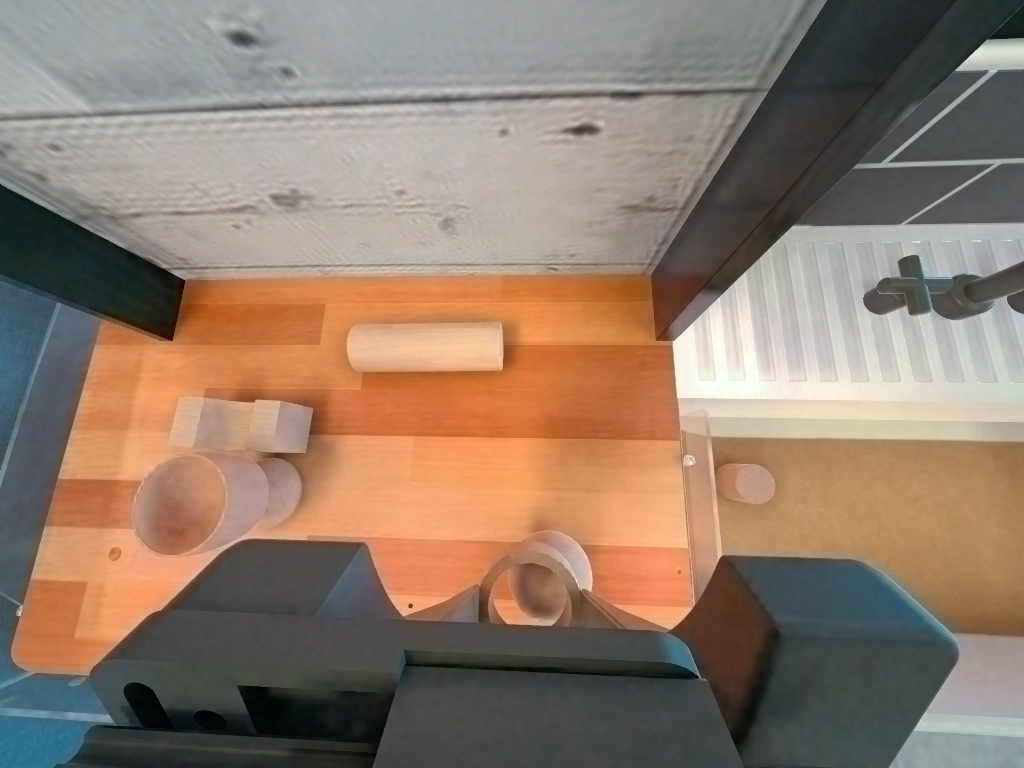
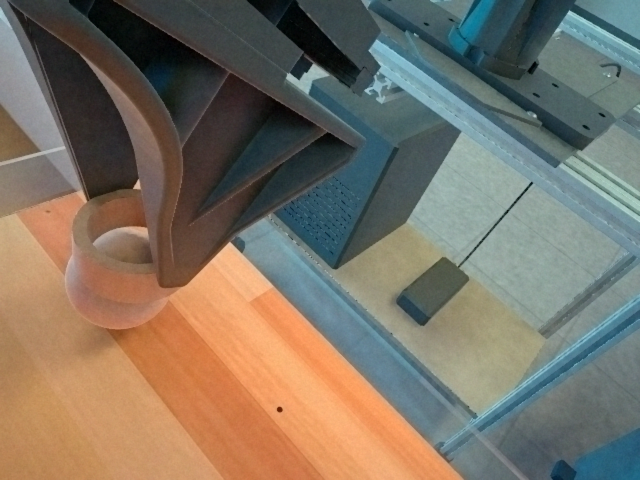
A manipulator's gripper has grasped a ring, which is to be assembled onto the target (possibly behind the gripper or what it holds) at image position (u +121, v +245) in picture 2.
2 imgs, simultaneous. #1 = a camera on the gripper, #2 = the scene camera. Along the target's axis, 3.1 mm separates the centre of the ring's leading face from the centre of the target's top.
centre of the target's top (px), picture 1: (551, 590)
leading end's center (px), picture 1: (529, 591)
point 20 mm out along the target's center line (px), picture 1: (554, 609)
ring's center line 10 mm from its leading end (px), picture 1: (529, 601)
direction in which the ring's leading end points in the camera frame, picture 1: [0.05, 0.17, 0.99]
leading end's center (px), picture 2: (136, 257)
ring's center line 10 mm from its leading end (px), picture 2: (137, 239)
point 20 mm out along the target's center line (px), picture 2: (122, 208)
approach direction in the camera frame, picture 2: [-0.29, 0.66, 0.69]
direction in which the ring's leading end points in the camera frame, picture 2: [-0.31, 0.68, 0.66]
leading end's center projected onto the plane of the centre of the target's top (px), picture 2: (136, 263)
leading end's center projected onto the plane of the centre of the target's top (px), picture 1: (529, 588)

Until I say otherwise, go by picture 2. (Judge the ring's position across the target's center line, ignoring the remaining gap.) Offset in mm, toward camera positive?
8.3 mm

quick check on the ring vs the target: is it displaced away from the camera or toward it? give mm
toward the camera, 8.3 mm

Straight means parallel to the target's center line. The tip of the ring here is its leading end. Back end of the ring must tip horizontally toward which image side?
Left

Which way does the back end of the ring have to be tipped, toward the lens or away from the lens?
Toward the lens

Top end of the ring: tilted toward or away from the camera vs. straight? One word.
away

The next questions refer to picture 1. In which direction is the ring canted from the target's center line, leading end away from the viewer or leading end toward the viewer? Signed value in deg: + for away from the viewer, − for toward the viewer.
-2
